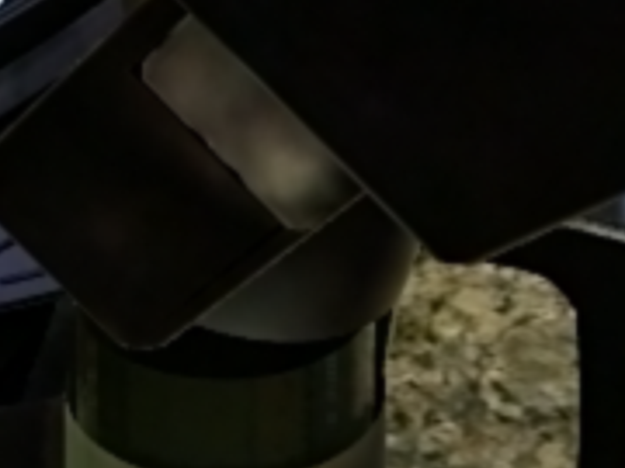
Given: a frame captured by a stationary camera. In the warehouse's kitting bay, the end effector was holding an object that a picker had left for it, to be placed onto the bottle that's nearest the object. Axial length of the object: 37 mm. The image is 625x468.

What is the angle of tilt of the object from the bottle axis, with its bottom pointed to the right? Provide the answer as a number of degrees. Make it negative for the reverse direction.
-13

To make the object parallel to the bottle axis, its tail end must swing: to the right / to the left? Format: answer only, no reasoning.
left
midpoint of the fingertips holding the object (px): (144, 162)
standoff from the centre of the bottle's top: 7 mm
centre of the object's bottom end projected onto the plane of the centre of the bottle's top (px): (243, 294)
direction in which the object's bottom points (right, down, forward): [-0.19, 0.78, 0.60]
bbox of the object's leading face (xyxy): [74, 127, 408, 341]

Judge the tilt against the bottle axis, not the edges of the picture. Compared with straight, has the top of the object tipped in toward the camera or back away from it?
It has tipped 5 degrees in toward the camera.
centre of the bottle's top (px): (223, 290)
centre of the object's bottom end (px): (243, 227)
